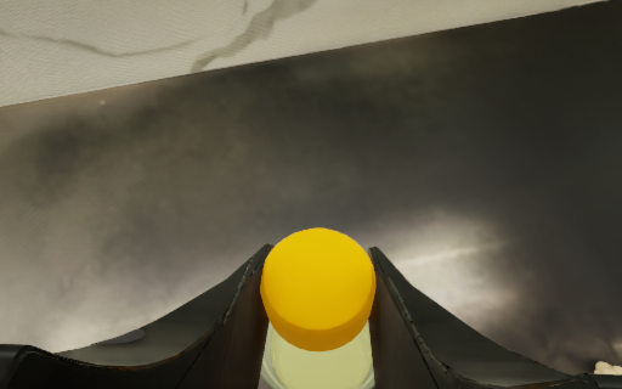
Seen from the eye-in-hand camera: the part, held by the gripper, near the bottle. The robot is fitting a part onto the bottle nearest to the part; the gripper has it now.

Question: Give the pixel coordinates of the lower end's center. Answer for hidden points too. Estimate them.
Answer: [318, 297]
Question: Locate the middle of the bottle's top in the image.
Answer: [319, 261]
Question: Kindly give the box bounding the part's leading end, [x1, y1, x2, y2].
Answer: [265, 249, 371, 352]
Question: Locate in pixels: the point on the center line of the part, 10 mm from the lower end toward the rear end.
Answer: [317, 284]
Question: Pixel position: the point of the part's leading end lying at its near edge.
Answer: [319, 352]
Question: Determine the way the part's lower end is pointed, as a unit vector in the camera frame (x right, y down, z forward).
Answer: [0.03, 0.58, 0.82]
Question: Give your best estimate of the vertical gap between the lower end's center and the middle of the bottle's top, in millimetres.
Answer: 14.3
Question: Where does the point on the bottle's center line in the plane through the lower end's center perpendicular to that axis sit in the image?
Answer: [319, 246]
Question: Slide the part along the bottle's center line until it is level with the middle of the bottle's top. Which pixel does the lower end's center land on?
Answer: [318, 308]
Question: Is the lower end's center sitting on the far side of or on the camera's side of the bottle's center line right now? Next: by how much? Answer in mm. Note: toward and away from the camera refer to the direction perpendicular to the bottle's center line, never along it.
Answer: 16.6 mm to the camera's side
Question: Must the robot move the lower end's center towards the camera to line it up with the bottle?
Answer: no
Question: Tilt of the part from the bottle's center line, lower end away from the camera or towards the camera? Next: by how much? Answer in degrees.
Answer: 6.5 degrees towards
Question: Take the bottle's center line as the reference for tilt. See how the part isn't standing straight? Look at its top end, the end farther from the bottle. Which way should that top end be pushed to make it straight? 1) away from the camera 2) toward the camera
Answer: 2
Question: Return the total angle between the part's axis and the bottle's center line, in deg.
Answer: 6.5
